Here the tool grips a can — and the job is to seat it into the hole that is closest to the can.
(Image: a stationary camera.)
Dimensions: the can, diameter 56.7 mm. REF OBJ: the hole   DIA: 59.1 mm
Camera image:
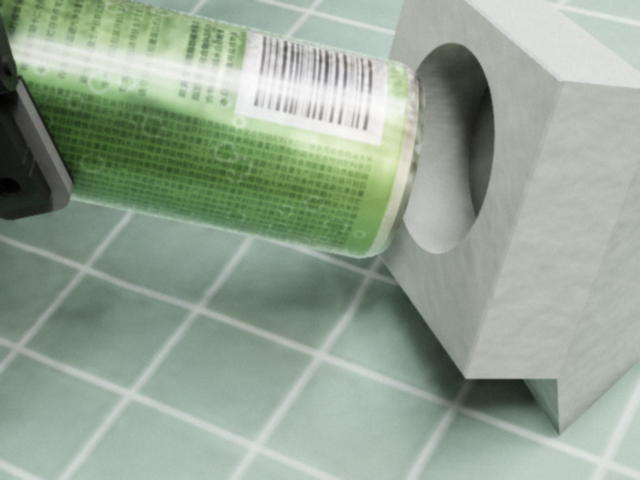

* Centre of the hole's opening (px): (440, 148)
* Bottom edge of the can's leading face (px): (378, 255)
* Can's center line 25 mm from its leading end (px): (313, 146)
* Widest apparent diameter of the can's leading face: 186 px
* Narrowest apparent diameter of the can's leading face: 38 px
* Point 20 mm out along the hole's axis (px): (376, 143)
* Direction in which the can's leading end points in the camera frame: [0.97, 0.20, 0.16]
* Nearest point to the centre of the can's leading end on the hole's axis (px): (414, 146)
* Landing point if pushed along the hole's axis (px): (424, 166)
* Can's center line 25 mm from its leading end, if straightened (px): (317, 159)

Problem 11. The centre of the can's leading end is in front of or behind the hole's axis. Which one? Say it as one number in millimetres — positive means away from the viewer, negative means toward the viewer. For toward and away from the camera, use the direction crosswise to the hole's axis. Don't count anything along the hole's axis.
9.0

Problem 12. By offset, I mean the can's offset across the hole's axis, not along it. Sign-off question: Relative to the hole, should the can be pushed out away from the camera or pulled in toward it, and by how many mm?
In toward the camera, 9.0 mm

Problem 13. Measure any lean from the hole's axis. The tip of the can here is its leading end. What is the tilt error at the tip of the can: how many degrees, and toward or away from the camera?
14.1° toward the camera

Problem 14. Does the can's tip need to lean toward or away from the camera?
It needs to lean away from the camera.

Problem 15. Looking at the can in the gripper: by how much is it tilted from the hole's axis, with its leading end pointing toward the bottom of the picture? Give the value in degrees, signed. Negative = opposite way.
7.9

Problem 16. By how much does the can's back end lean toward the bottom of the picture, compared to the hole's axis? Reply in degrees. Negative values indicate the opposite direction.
-7.9
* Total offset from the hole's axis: 10.5 mm
